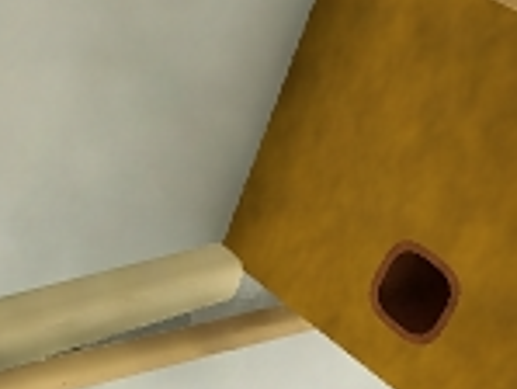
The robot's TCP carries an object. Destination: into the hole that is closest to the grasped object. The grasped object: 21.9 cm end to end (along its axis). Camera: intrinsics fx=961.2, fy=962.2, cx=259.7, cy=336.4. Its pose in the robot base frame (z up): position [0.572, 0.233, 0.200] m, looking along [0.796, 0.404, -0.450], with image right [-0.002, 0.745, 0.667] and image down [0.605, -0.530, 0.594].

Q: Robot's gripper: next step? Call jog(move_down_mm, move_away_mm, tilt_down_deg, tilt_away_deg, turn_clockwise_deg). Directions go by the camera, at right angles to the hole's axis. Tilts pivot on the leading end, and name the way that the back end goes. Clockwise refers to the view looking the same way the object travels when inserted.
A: jog(7.7, -7.1, -4, -1, 0)
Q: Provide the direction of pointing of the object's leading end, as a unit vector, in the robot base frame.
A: [0.44, 0.90, -0.04]
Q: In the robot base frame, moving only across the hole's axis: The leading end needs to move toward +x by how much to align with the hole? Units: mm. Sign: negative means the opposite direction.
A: +1
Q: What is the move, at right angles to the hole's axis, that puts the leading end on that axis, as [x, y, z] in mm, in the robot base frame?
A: [0.5, -0.3, 10.4]
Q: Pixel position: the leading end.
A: [222, 270]
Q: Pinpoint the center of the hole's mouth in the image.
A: [413, 293]
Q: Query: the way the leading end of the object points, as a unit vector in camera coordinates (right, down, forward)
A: [0.64, -0.24, 0.73]
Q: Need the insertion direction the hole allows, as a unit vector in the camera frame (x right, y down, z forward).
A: [0.65, -0.16, 0.74]
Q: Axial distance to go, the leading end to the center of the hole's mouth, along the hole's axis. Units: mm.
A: 29 mm
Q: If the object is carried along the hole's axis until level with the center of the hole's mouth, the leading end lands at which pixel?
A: [361, 247]
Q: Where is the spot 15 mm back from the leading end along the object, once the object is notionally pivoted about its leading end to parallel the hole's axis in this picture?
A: [129, 286]
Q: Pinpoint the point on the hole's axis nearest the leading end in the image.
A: [279, 326]
